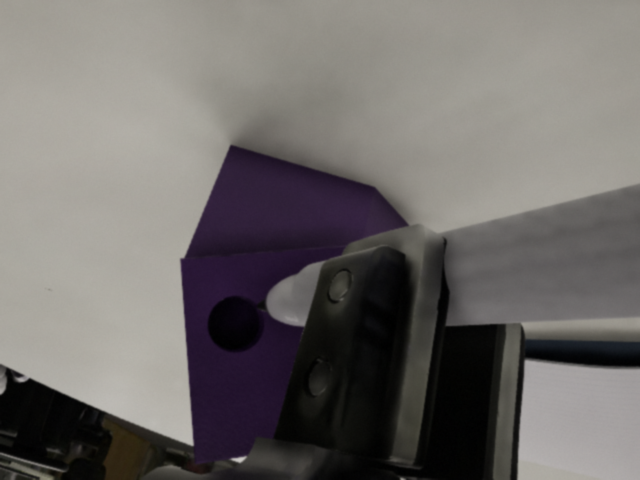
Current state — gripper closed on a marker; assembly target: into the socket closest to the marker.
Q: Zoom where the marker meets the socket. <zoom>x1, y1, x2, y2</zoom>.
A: <zoom>170, 210, 360, 400</zoom>
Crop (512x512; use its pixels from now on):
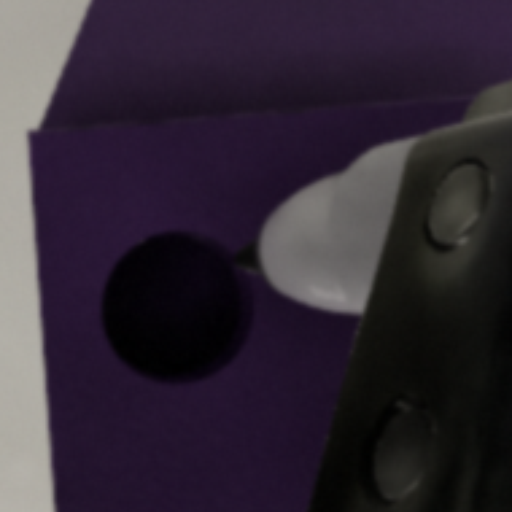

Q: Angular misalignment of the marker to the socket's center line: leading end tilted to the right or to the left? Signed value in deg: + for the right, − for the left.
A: -24

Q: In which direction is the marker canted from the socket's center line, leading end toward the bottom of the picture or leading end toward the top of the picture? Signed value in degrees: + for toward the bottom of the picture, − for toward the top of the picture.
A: 3

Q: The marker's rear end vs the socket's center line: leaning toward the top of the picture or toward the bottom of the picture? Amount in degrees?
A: Up, 3°

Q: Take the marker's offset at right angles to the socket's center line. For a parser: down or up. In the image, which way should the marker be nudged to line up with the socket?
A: down

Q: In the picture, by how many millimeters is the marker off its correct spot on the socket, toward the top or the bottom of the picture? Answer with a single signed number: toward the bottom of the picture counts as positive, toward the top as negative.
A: -5 mm
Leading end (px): (247, 257)
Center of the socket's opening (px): (178, 307)
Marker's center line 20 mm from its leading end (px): (357, 241)
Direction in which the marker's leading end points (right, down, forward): [-0.58, 0.16, 0.80]
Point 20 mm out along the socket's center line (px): (191, 309)

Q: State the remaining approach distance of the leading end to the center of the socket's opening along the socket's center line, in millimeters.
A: Can't tell exactly when looking along the axis: roughly 0 to 17 mm. A side view would settle it.
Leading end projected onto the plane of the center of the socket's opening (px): (234, 259)
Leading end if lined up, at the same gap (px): (187, 308)
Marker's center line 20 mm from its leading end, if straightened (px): (271, 253)
